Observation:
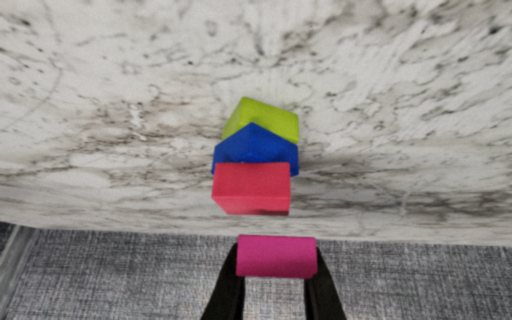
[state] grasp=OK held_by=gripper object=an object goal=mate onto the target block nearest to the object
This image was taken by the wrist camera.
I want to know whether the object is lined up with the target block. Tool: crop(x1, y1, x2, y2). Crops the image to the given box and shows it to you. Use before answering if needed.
crop(140, 90, 370, 320)
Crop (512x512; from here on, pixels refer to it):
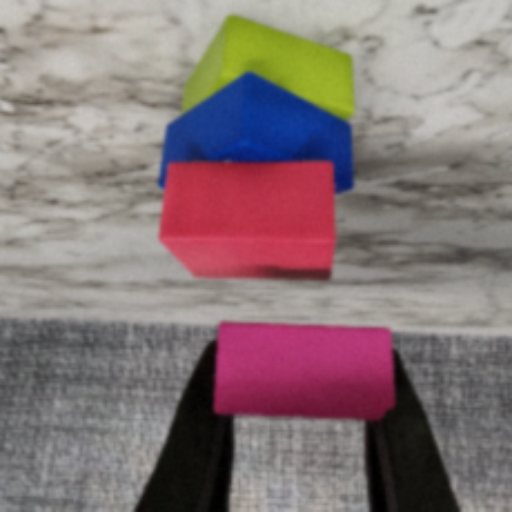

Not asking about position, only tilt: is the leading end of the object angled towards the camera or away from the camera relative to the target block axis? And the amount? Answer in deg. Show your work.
If it were straight, the object would be seen about 83° from end-on
It's seen about 87° from end-on
Its back end leans 87 - 83 = 4° away from the camera, so its leading end points towards the camera
Answer: 4 deg towards

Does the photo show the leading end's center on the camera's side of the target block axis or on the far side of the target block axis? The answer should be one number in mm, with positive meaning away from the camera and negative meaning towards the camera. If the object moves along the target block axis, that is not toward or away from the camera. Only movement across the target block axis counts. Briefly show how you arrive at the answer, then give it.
Leading end at [299, 329], target block at [253, 263]
Gap along the axis ≈ 10.7 mm
Pushed straight on, it lands at [299, 275]
Its miss has a component of 10.1 px away from the camera
Scale that way ≈ 1.16 px/mm
Offset = 10.1 / 1.16 = 8.7 mm
Answer: 8.7

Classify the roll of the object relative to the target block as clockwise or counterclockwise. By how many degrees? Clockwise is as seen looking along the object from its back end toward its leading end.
6 deg clockwise

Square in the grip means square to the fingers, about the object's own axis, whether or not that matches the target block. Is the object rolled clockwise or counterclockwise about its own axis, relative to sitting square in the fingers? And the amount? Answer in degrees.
6 deg clockwise

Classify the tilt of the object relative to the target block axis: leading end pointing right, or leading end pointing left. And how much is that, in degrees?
0 deg
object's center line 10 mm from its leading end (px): [298, 384]
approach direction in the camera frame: [0.04, -0.90, 0.43]
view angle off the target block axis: 76 deg
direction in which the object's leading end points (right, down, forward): [0.04, -0.93, 0.37]
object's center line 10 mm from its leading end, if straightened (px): [298, 384]
